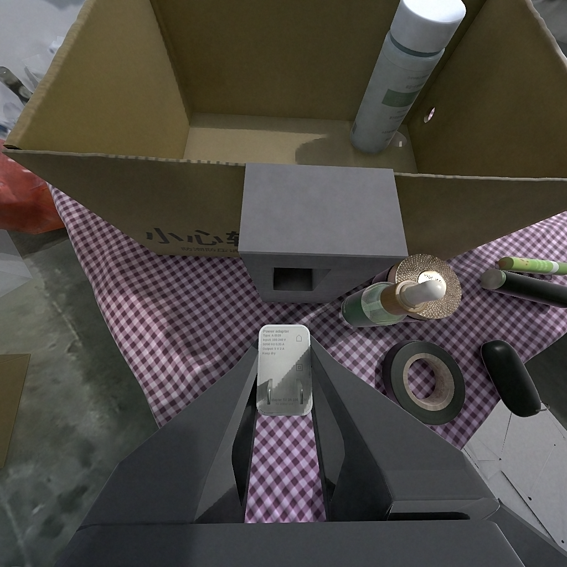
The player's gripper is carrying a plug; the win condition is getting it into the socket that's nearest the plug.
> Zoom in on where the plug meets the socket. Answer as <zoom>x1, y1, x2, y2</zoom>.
<zoom>190, 220, 380, 410</zoom>
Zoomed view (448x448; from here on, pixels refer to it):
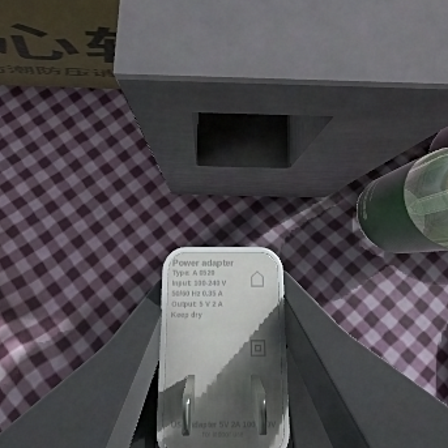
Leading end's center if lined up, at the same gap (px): (251, 249)
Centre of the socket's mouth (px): (251, 146)
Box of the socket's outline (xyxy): [191, 112, 334, 168]
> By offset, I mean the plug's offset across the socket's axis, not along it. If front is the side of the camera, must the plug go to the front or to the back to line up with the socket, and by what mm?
To the front, 17.3 mm.
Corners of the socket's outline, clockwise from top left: (191, 112), (334, 116), (289, 168), (196, 166)
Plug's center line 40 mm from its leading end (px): (221, 422)
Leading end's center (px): (221, 251)
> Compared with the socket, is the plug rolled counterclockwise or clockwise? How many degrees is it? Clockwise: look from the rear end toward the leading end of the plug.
Counterclockwise, 1°
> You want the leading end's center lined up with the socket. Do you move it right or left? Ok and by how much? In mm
Right, 7.3 mm
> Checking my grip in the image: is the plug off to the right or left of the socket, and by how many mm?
Left, 7.3 mm
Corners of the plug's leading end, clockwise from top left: (169, 246), (275, 246), (256, 254), (184, 254)
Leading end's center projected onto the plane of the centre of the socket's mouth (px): (222, 163)
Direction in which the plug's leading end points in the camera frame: [0.00, -0.96, 0.28]
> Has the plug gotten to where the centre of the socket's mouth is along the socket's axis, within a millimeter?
No
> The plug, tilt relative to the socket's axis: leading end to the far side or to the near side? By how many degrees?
Far side, 1°
